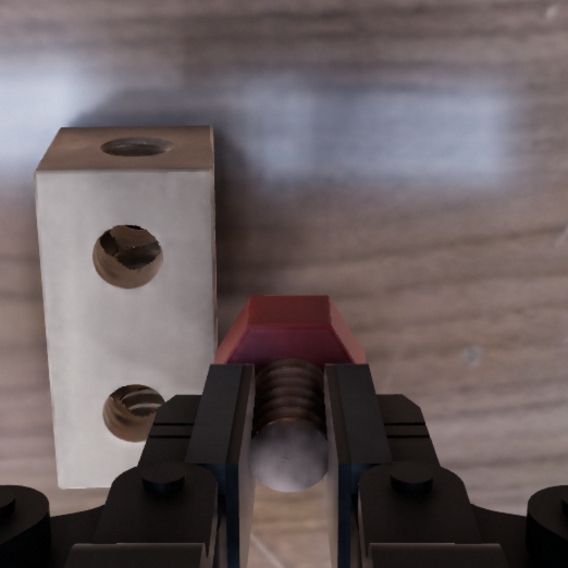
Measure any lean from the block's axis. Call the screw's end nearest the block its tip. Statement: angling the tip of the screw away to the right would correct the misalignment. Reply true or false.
false

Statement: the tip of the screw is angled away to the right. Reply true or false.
true

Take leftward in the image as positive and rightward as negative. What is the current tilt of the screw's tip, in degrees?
-4°

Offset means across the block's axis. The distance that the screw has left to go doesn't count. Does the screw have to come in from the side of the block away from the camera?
Yes

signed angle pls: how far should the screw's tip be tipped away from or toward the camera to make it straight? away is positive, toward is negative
+2°

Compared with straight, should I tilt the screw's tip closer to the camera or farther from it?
Farther from the camera.

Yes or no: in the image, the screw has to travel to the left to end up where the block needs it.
Yes
